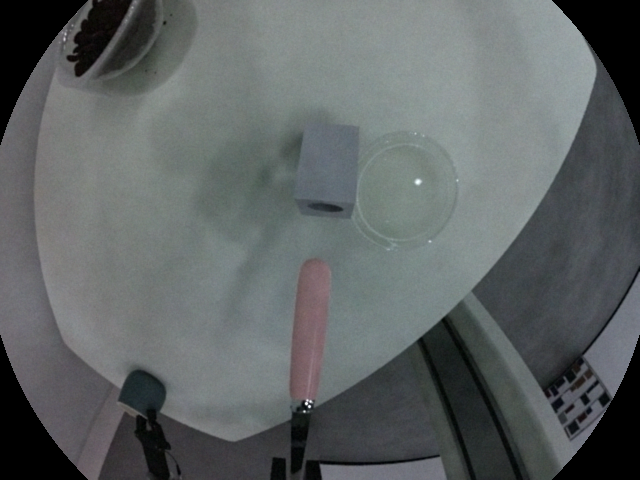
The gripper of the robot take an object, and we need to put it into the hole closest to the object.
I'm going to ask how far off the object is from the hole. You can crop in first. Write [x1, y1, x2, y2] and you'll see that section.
[210, 160, 450, 400]
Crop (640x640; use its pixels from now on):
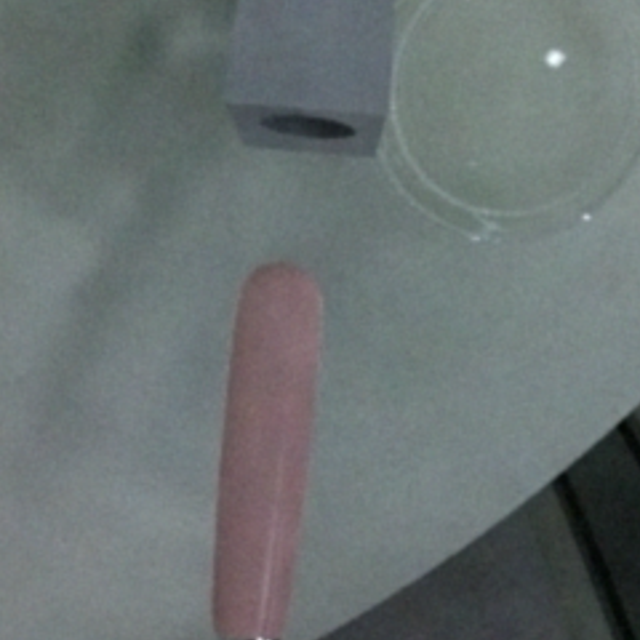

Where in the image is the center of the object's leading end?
(283, 263)

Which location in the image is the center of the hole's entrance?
(308, 127)

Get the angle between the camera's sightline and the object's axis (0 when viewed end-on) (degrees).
73°

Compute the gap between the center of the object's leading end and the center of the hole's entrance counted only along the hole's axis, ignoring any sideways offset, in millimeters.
23.1 mm

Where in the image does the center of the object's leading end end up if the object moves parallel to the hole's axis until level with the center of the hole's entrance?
(296, 136)

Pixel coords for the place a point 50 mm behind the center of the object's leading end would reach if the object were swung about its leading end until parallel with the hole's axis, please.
(255, 539)

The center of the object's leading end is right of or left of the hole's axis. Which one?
Left

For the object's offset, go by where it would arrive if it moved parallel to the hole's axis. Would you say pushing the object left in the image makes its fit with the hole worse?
Yes

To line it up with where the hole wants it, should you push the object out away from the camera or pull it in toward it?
Pull in

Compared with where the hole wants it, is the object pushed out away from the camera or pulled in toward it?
Pushed out

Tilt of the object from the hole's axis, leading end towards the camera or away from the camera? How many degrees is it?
Away, 12°

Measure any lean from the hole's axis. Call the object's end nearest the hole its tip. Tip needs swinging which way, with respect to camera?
Toward the camera.
